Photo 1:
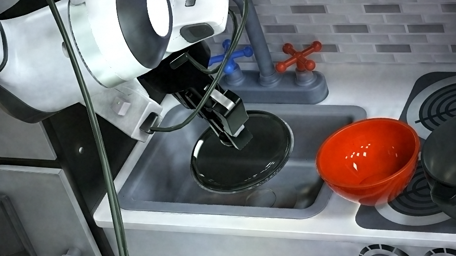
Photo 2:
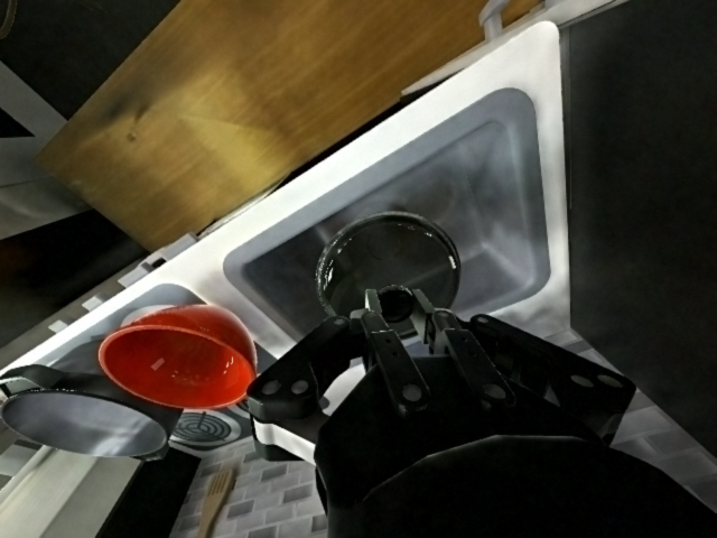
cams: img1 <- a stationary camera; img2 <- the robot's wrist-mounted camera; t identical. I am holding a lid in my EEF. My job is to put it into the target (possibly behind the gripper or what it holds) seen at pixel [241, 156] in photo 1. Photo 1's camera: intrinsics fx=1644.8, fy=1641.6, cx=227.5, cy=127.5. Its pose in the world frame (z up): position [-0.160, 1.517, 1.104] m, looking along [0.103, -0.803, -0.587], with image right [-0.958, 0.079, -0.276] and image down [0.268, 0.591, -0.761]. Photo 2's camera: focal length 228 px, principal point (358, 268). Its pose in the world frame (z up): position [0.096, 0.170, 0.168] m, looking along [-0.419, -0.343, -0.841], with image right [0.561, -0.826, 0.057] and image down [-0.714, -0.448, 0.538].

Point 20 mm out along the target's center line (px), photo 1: (236, 143)
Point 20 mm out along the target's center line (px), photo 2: (401, 291)
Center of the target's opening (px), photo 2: (397, 277)
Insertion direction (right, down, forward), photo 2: [-0.06, -0.54, 0.84]
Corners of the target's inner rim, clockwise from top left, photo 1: (179, 109), (357, 112), (310, 209), (125, 200)
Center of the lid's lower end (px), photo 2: (387, 282)
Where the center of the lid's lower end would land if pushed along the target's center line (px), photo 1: (244, 161)
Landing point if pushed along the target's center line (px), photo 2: (385, 274)
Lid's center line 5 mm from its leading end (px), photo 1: (240, 150)
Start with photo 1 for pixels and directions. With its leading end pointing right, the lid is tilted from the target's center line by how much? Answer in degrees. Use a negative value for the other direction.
5
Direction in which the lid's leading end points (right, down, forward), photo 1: [0.34, 0.68, 0.65]
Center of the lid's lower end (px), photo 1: (242, 153)
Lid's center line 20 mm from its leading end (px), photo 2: (391, 295)
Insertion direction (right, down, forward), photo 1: [0.28, 0.76, 0.59]
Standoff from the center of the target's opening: 11.4 mm
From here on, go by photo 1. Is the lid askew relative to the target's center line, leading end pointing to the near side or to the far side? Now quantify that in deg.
Far side, 5°
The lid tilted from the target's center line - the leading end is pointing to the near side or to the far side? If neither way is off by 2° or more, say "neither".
Far side
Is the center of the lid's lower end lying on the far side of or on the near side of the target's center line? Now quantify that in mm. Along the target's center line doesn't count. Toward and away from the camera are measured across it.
Near side, 11.0 mm
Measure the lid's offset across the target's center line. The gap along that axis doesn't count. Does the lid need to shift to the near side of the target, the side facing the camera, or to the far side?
far
